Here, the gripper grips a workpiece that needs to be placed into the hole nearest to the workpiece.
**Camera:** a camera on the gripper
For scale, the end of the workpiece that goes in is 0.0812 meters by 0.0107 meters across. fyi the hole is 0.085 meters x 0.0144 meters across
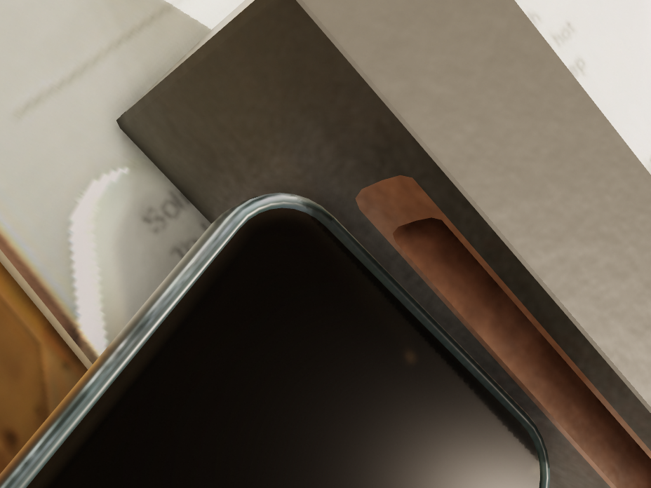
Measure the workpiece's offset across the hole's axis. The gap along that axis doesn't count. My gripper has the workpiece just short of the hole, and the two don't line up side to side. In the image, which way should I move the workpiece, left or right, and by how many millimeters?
Right, 27 mm
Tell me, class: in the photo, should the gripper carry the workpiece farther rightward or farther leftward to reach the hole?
It should carry it farther rightward.
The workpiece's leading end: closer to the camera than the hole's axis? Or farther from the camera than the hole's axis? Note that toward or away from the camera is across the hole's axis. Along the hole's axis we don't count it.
closer
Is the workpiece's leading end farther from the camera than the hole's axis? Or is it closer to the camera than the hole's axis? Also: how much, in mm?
2 mm closer
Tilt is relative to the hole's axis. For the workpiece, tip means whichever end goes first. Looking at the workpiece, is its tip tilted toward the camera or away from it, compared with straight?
toward
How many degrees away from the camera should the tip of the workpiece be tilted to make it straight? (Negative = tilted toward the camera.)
4°
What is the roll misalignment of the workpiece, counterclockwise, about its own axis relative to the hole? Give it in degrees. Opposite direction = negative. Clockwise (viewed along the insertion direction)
0
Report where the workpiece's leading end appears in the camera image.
(421, 317)
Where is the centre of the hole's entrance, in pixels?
(560, 392)
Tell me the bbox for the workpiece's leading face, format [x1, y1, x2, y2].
[298, 194, 540, 429]
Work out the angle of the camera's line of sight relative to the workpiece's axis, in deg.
66
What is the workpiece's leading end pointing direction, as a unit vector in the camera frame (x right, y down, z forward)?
[0.57, -0.72, 0.41]
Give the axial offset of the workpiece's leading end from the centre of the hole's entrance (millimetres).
3
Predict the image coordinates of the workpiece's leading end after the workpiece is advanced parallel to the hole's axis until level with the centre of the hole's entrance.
(429, 305)
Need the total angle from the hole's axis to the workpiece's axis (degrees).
4
